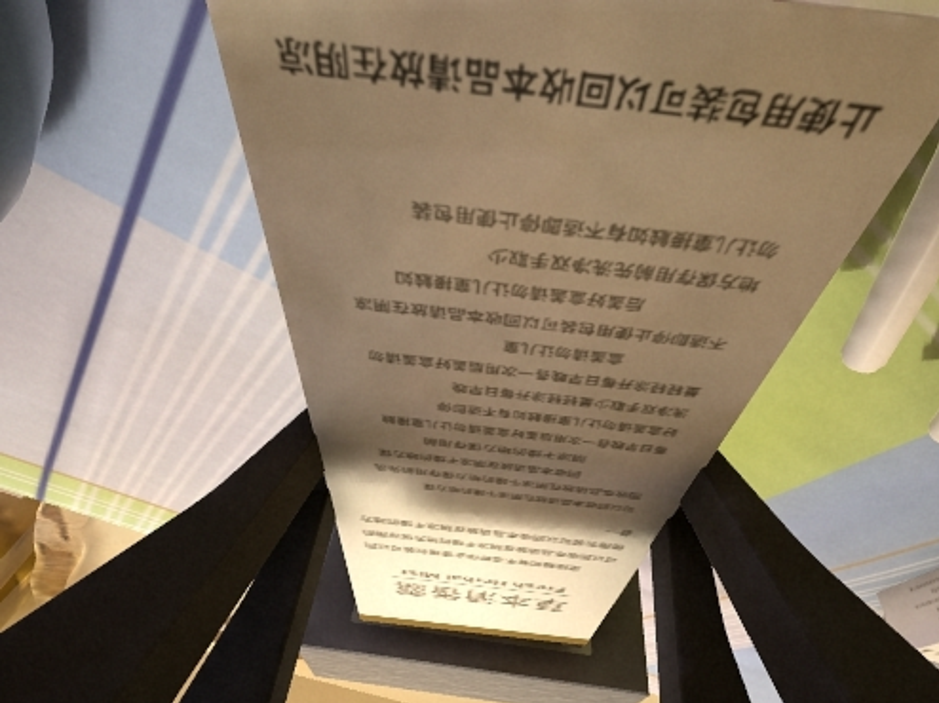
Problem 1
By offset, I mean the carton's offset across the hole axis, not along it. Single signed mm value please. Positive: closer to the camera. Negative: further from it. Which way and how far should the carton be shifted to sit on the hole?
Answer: -1.8

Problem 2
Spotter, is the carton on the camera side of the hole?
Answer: Yes

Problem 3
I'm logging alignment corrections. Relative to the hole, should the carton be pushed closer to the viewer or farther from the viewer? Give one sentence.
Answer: It should be pushed farther from the viewer.

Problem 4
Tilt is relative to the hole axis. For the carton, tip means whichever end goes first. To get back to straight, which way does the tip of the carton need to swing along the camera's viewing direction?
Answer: Away from the camera
